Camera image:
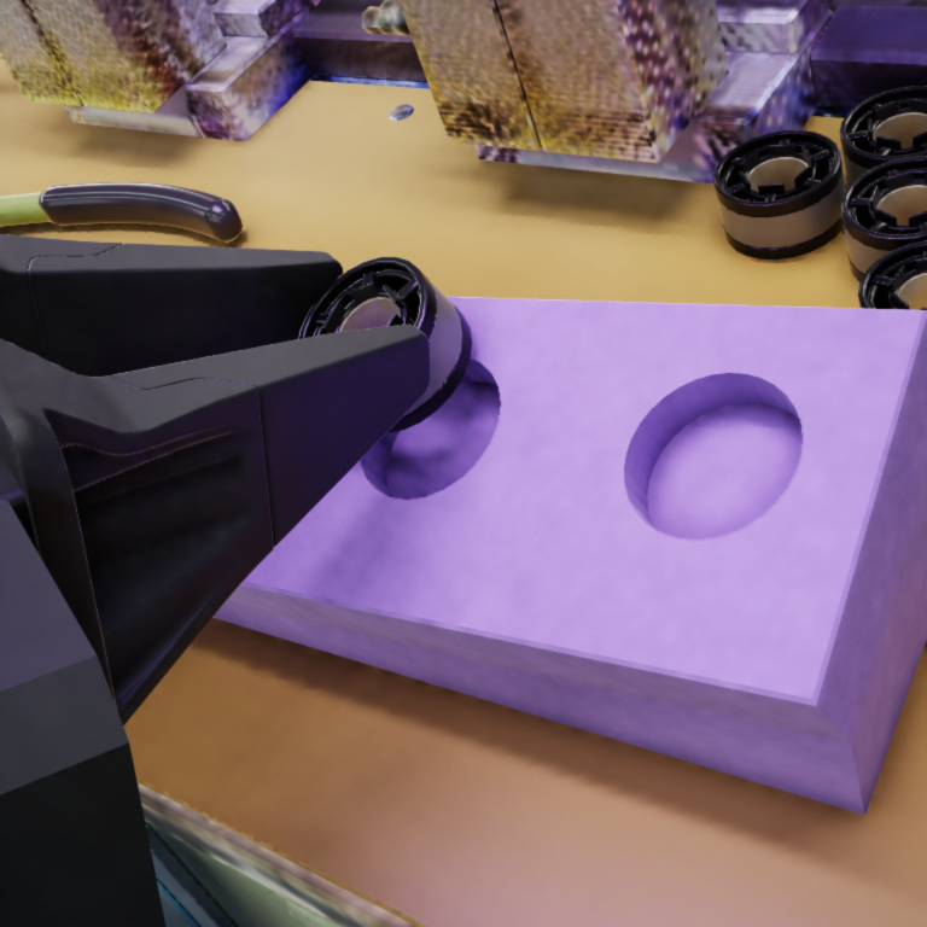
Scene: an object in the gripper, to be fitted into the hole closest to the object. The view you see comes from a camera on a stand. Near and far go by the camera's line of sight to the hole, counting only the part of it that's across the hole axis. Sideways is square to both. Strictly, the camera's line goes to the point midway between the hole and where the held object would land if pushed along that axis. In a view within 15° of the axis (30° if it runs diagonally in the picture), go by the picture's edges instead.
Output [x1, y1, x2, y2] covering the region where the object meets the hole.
[200, 100, 630, 530]
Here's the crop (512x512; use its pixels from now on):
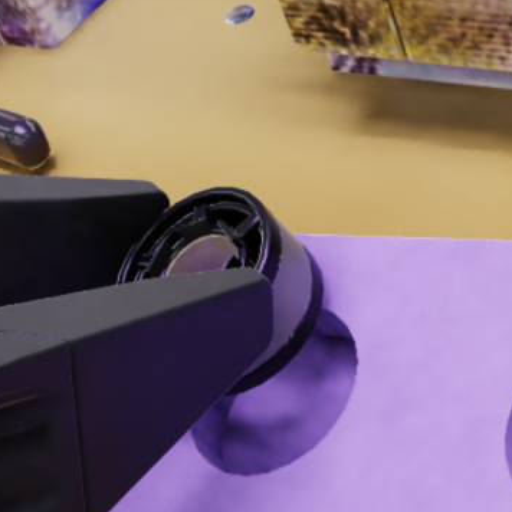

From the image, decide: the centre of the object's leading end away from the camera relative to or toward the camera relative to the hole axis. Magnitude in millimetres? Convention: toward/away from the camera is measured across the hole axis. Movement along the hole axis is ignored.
away, 12 mm

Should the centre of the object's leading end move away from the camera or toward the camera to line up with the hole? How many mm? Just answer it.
toward, 12 mm

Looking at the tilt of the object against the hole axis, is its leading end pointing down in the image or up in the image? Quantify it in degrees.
up, 1°

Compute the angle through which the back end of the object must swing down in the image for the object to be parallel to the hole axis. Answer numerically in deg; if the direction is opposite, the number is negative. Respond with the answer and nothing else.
-1
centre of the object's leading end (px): (246, 316)
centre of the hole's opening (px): (271, 387)
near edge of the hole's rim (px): (323, 438)
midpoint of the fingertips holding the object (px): (210, 261)
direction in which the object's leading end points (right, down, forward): [0.52, 0.45, 0.72]
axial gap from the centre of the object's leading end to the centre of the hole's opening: 2 mm
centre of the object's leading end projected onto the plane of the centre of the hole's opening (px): (252, 323)
